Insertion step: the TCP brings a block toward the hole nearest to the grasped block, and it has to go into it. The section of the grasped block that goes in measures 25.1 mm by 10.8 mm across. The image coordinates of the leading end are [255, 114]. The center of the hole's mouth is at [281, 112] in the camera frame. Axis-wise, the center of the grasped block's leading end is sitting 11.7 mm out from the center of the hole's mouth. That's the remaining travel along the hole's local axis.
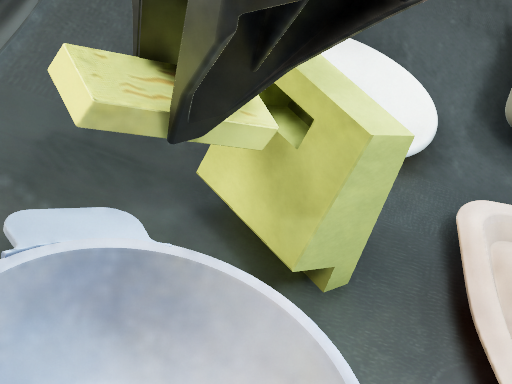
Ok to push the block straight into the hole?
Not yet. Swing the block's rear end 5.3° down in the image and 5.1° closer to the camera, pivoting on its leading end. Twist it 9.7° counterclockwise, as seen from its rear end. Move the block 1 mm up in the image and 2 mm closer to the camera. Then slide it straight in.
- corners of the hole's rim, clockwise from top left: [265, 74], [314, 119], [297, 150], [249, 104]
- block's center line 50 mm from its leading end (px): [138, 95]
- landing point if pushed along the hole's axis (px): [277, 114]
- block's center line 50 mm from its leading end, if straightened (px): [147, 110]
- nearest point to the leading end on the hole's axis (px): [258, 111]
